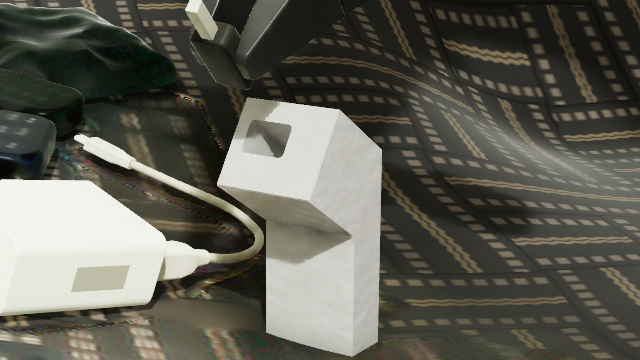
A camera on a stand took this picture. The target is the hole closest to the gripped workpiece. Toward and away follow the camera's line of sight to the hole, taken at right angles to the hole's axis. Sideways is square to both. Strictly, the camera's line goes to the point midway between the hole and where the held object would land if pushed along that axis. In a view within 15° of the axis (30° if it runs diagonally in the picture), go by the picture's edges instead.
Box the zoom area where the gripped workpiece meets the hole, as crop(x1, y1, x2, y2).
crop(130, 0, 350, 220)
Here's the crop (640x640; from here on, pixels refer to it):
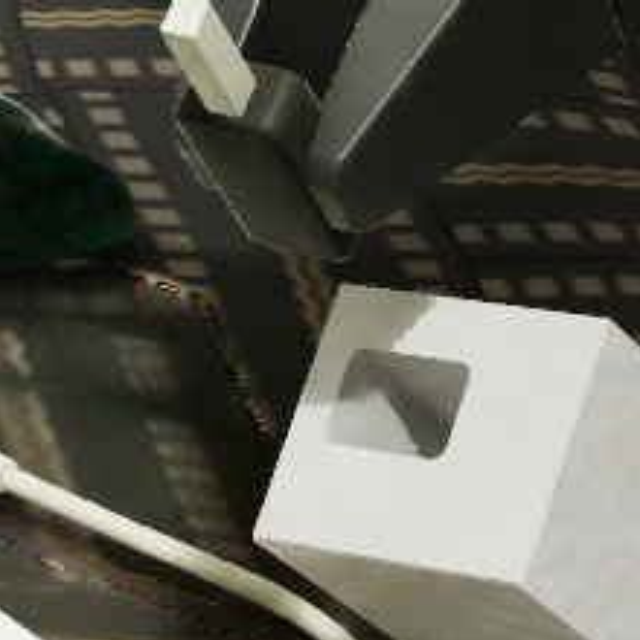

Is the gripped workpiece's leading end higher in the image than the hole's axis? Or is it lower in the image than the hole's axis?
higher

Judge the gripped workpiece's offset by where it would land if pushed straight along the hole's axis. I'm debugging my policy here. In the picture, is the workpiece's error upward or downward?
Upward

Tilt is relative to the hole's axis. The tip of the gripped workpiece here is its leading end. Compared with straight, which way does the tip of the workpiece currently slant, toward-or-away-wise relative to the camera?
Away from the camera

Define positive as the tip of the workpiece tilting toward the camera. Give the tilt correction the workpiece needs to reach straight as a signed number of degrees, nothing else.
6.7

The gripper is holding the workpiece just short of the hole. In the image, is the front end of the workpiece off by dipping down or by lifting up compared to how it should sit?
down

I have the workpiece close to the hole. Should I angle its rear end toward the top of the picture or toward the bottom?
Bottom

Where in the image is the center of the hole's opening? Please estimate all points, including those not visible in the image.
[397, 403]

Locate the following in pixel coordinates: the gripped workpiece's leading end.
[315, 226]

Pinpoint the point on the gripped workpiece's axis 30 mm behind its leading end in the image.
[212, 53]

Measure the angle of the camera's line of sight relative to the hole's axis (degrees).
37.6°

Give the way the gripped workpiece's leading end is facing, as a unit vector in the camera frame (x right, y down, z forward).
[0.24, 0.43, 0.87]

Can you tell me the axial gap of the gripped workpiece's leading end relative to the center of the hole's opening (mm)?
20.7 mm

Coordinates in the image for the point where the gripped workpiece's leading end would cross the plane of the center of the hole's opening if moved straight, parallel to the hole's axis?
[419, 316]

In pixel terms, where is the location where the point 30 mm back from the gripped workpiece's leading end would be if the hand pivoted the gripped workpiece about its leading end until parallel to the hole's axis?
[145, 79]
